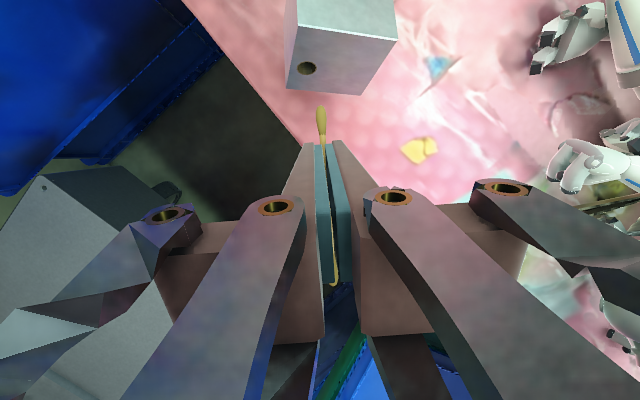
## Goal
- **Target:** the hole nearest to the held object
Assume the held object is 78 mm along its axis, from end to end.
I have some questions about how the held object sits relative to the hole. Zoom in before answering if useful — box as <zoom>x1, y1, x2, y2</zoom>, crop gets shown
<zoom>230, 40, 400, 210</zoom>
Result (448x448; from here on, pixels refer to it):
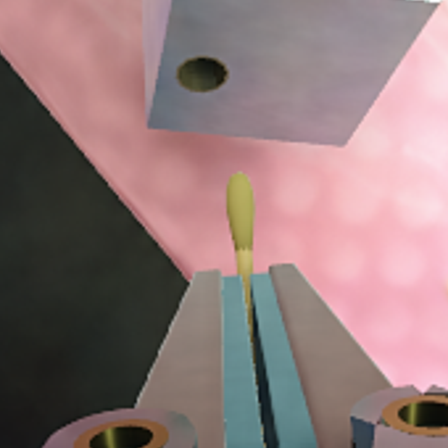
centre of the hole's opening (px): (202, 74)
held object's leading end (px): (238, 173)
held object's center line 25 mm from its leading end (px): (248, 320)
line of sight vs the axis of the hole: 52.1 degrees
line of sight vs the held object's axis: 66.3 degrees
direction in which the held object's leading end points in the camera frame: [-0.07, -0.99, 0.07]

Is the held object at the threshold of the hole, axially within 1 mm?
no
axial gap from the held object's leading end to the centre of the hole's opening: 21.4 mm
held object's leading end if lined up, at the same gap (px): (208, 184)
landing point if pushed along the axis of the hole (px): (230, 61)

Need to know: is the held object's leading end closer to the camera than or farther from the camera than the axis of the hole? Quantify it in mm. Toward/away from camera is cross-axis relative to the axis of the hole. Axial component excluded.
closer, 3.0 mm

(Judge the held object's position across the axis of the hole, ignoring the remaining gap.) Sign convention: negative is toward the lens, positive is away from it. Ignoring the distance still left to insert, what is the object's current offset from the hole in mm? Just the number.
-3.0

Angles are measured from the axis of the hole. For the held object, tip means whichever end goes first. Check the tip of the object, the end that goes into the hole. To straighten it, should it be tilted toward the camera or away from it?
Away from it

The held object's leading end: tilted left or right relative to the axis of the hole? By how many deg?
left, 0.6 degrees
